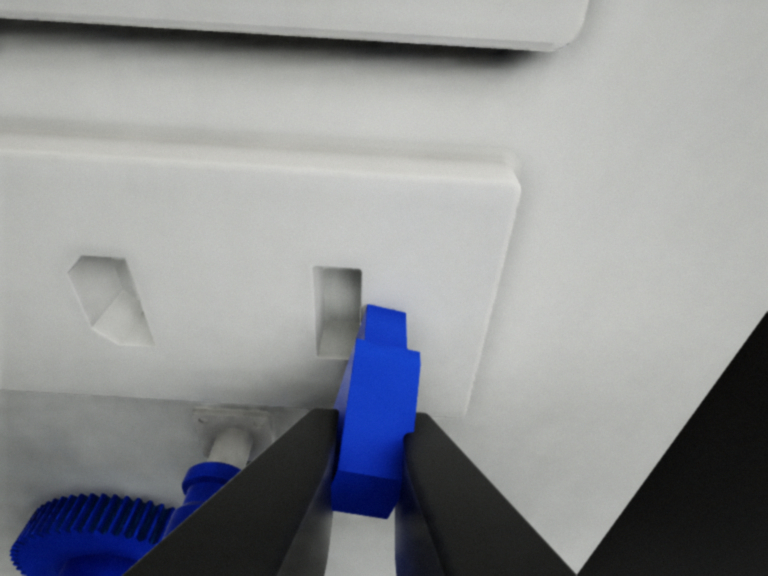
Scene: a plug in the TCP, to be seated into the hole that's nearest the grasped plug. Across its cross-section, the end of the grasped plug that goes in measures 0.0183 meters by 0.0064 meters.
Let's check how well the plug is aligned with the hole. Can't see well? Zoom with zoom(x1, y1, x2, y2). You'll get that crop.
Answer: zoom(260, 210, 590, 540)
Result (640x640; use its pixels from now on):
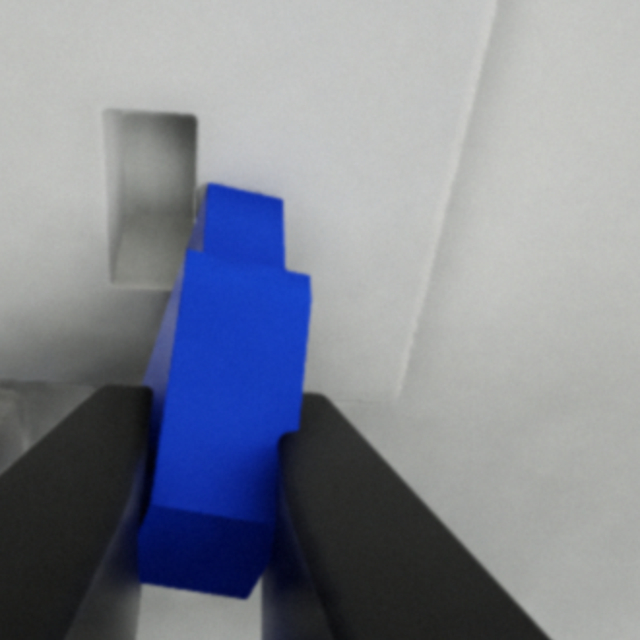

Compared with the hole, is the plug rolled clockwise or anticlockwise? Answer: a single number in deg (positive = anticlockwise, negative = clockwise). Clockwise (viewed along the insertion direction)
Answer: -13

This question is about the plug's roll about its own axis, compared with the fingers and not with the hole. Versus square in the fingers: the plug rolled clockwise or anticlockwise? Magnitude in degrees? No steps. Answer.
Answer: clockwise, 12°

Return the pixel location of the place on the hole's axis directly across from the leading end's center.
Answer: (149, 211)

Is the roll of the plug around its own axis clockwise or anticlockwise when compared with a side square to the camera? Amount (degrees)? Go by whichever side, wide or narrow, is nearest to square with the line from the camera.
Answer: clockwise, 12°

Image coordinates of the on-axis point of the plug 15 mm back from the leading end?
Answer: (209, 410)

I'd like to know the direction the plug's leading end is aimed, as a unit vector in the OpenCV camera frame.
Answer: [0.02, -0.61, 0.80]

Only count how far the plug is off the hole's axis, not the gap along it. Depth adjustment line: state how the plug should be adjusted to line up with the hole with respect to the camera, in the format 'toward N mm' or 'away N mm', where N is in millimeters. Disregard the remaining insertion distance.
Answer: toward 5.4 mm

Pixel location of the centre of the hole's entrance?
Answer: (150, 208)

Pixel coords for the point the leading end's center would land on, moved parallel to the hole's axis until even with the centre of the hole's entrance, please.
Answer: (218, 263)

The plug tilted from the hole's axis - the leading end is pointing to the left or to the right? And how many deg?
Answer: left, 1°

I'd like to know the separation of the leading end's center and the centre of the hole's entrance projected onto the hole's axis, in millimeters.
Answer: 0.5 mm

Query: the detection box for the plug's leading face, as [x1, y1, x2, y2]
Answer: [160, 182, 283, 340]

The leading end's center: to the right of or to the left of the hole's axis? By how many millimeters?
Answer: right, 6.4 mm

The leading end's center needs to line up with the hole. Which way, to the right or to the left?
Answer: left

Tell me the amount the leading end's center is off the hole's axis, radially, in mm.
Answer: 8.4 mm
